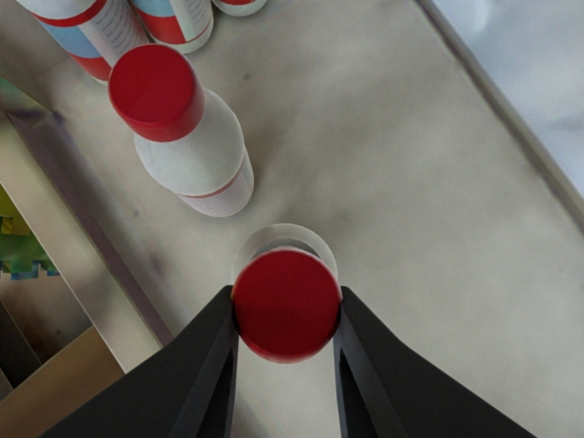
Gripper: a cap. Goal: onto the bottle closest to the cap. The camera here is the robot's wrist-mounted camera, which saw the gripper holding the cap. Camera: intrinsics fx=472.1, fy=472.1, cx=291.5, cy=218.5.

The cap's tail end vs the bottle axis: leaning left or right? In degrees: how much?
0°

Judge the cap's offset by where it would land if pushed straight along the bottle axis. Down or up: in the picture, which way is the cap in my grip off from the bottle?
down

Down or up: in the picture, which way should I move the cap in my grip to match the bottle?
up

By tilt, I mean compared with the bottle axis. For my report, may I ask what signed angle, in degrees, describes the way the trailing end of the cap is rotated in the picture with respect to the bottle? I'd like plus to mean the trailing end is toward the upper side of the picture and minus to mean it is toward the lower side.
+12°

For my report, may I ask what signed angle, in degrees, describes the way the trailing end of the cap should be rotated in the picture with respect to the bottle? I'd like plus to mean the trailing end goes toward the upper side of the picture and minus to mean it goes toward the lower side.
-12°

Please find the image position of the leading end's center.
(286, 310)

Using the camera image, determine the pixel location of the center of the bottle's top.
(286, 278)

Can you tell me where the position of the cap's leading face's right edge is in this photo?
(337, 309)

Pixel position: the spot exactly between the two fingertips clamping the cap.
(286, 305)

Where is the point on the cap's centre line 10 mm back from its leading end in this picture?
(286, 304)

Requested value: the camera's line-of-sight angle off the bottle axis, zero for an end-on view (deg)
1°

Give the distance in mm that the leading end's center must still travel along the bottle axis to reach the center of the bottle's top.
Can't tell exactly when looking along the axis: about 1 to 15 mm. A look from the side would settle it.

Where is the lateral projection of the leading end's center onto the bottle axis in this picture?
(286, 278)

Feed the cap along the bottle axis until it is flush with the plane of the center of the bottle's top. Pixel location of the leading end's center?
(285, 307)
